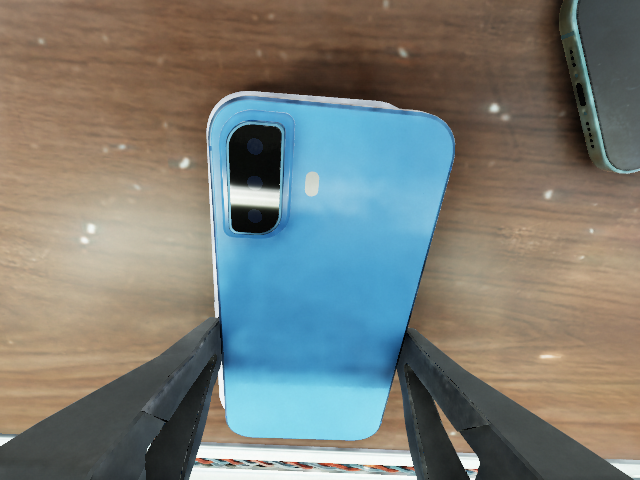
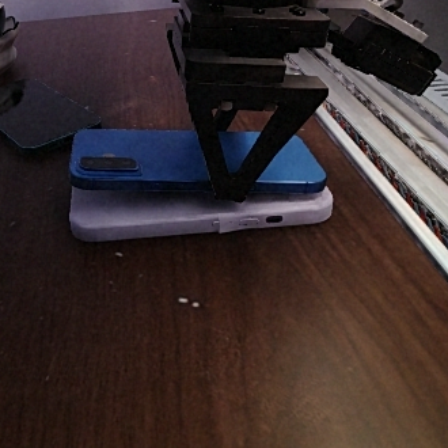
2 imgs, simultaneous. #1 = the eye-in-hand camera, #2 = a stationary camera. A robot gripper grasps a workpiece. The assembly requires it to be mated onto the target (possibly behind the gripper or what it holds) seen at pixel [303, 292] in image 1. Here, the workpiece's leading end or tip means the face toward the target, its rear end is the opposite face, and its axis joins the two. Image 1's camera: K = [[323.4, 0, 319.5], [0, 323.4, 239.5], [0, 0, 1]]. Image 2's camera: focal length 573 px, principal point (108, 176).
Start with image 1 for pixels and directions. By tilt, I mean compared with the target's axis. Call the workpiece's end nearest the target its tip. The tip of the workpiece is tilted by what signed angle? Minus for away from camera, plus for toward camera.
+6°
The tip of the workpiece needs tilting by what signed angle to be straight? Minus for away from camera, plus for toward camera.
-6°
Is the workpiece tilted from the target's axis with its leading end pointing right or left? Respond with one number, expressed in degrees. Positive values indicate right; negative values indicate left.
-1
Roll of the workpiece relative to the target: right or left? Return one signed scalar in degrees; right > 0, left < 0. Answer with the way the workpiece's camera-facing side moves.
1
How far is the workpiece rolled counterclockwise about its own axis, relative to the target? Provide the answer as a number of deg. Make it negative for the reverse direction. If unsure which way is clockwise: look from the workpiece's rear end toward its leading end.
-1
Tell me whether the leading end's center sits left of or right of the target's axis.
Right
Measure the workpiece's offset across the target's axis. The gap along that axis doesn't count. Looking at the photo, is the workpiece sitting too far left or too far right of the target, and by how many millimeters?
Too far right, 5.2 mm
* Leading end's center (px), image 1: (315, 305)
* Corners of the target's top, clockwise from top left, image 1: (202, 87), (423, 105), (369, 426), (219, 421)
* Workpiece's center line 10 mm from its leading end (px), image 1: (315, 322)
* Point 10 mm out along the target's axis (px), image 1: (302, 305)
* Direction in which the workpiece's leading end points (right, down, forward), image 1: [-0.02, -0.45, 0.89]
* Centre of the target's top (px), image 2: (193, 183)
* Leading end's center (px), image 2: (191, 164)
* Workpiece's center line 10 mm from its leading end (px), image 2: (192, 149)
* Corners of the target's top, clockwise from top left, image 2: (74, 166), (299, 146), (340, 204), (68, 227)
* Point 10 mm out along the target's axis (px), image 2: (193, 168)
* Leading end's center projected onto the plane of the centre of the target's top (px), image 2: (192, 179)
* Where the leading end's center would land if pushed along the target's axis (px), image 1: (315, 292)
